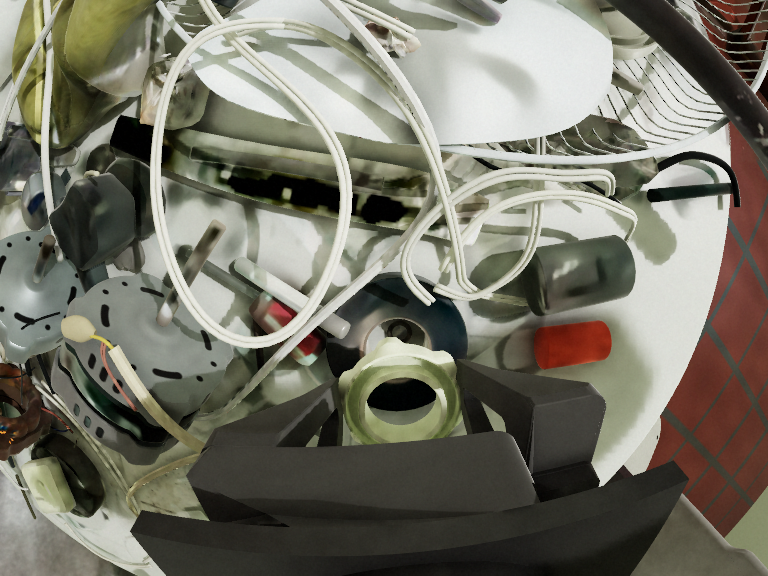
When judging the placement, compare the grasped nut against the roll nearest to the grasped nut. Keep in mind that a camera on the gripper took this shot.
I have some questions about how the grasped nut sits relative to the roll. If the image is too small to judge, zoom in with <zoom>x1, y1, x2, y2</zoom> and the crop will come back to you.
<zoom>230, 180, 540, 490</zoom>
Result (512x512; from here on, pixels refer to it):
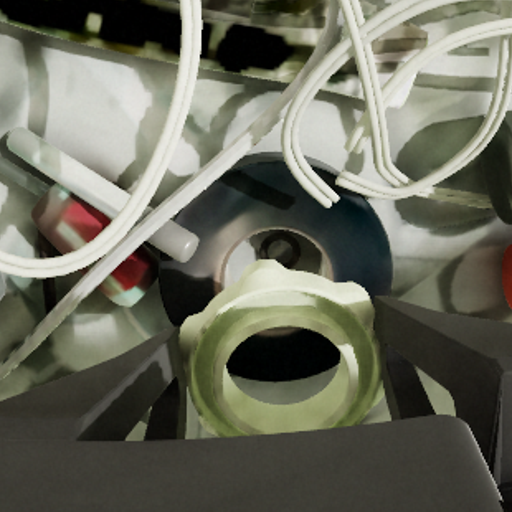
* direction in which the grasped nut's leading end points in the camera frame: [0.00, -0.20, 0.98]

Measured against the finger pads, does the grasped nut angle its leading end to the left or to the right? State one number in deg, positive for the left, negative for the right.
0
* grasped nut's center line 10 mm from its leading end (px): [284, 374]
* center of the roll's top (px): [276, 279]
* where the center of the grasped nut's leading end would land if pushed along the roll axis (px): [277, 295]

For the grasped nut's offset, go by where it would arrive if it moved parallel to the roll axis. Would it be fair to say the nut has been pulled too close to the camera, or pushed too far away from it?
pushed
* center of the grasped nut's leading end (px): [282, 355]
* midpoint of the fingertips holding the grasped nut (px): [278, 334]
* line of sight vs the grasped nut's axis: 28 degrees
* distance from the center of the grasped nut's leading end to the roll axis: 5 mm
